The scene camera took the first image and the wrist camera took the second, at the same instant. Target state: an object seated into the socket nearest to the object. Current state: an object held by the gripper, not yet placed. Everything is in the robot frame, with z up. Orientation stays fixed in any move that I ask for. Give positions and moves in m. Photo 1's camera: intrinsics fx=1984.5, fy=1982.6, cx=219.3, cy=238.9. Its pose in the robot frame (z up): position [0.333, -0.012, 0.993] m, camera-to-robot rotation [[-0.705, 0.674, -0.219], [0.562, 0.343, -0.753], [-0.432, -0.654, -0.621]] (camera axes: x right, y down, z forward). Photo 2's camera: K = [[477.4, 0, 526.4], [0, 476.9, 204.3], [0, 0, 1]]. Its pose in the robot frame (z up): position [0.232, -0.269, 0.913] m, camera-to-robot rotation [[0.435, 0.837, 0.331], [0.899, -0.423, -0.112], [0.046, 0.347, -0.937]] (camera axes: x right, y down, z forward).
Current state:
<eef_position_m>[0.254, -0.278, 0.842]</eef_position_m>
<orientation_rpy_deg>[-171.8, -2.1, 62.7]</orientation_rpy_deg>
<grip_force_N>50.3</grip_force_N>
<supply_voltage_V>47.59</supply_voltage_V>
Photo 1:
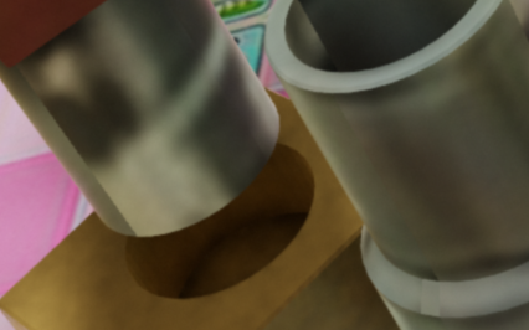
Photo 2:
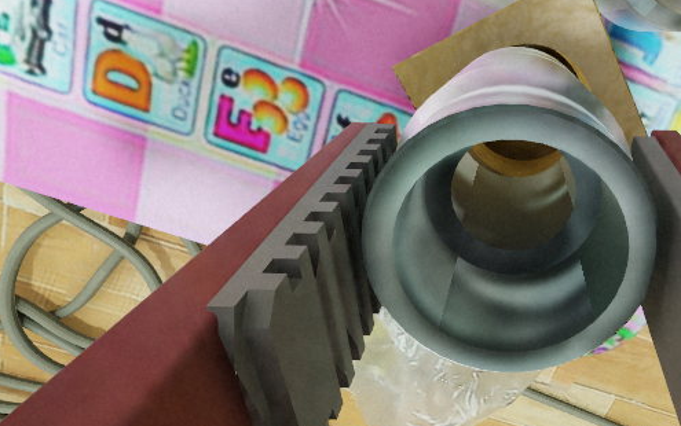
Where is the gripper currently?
[0.254, -0.278, 0.842]

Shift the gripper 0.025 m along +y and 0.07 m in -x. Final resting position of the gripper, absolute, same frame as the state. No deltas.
[0.184, -0.253, 0.842]
